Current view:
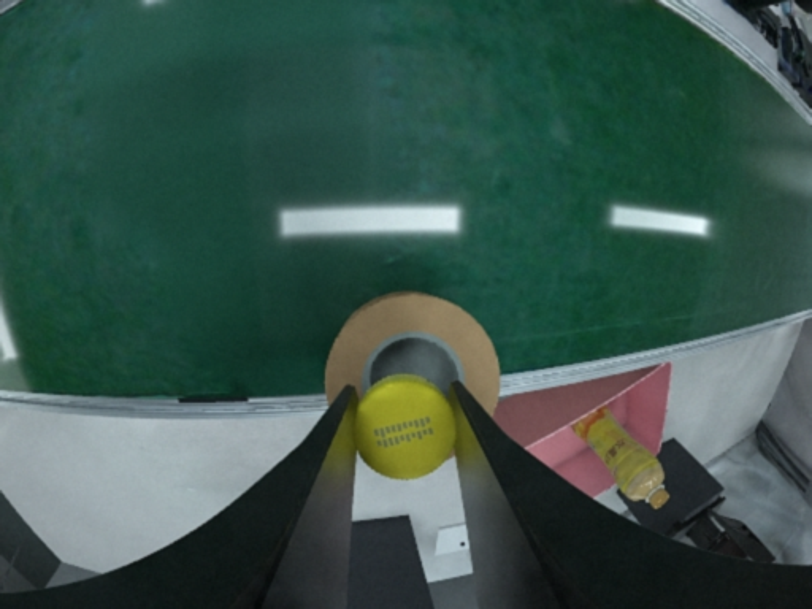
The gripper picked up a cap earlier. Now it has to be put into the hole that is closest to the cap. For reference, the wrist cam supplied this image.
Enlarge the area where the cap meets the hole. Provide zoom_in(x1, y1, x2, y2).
zoom_in(290, 310, 540, 560)
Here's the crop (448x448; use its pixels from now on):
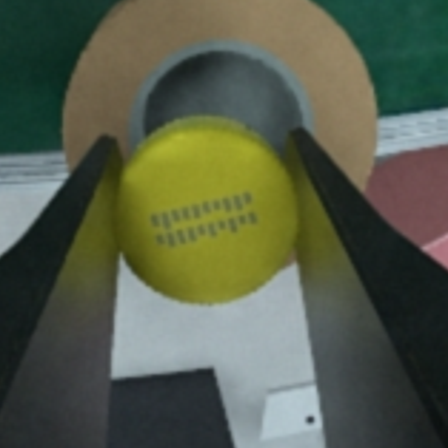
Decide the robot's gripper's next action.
Shift the cap 3.7 mm right and 11.2 mm up in the image. Then slide it straight in.
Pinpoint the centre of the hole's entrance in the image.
(222, 132)
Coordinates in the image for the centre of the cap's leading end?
(205, 196)
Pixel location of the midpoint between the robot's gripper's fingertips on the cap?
(196, 144)
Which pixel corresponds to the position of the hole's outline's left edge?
(139, 131)
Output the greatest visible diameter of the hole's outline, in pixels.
164 px
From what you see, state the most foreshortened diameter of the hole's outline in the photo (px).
160 px
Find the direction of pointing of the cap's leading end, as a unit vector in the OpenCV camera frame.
[-0.01, 0.11, 0.99]
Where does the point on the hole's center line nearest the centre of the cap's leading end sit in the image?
(224, 138)
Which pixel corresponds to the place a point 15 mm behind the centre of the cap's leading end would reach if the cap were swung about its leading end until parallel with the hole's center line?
(206, 215)
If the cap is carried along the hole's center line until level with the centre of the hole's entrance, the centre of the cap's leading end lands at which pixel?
(203, 185)
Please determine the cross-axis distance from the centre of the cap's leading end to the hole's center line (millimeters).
11.8 mm
